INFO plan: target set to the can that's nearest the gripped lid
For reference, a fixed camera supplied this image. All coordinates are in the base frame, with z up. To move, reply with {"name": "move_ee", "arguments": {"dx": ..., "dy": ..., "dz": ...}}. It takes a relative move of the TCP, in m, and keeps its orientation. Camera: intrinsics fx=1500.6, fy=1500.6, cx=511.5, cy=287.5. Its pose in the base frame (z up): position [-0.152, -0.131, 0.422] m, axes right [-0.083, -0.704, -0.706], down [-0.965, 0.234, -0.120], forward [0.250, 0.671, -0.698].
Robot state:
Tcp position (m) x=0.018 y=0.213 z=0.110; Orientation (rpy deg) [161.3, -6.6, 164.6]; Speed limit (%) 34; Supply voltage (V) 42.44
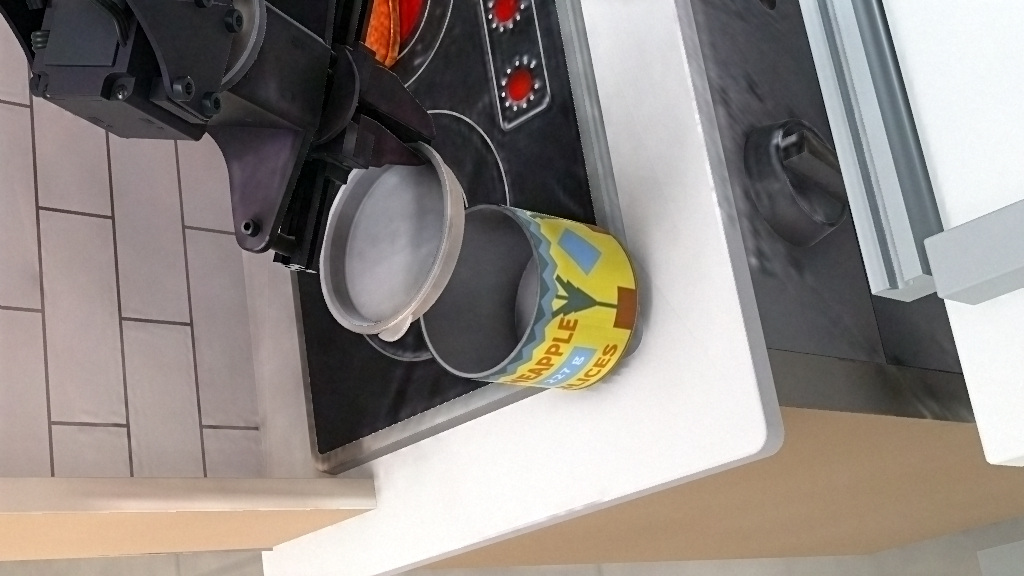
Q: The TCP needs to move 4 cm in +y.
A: {"name": "move_ee", "arguments": {"dx": 0.000, "dy": 0.040, "dz": 0.000}}
